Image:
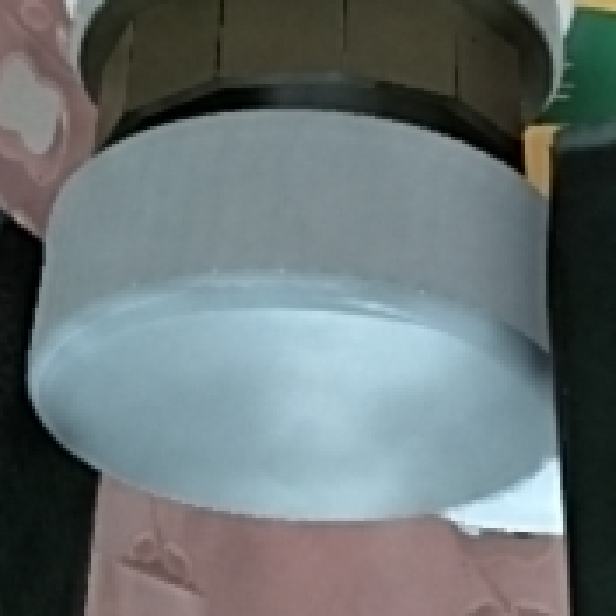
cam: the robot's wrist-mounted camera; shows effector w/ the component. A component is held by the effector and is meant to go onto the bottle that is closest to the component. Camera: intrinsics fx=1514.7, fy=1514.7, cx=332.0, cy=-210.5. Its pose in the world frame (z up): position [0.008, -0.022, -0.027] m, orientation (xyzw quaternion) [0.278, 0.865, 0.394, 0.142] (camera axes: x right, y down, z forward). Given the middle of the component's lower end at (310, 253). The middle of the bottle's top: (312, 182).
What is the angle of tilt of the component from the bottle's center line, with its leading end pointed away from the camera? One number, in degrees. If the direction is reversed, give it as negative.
+4.6

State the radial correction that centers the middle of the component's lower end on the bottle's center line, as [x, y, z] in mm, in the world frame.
[-1.0, -1.3, 0.0]

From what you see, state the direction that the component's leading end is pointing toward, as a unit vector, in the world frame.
[0.03, 0.08, -1.00]

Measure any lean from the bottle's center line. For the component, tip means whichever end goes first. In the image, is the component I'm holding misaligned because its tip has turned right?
Yes

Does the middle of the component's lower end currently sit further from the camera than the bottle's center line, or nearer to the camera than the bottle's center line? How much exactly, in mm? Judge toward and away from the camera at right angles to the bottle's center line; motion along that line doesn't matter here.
further, 1.7 mm

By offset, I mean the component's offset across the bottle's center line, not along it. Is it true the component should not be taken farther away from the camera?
Yes

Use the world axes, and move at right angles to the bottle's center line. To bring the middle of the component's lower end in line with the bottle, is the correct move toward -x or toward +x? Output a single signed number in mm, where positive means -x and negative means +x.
+1.0
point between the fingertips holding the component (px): (315, 185)
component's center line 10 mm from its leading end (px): (300, 384)
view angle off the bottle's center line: 64.0 degrees

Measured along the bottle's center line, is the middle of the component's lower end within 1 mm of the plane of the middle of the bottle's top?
no
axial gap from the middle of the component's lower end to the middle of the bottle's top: 4.9 mm
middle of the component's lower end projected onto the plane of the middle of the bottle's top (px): (312, 192)
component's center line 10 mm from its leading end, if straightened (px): (304, 389)
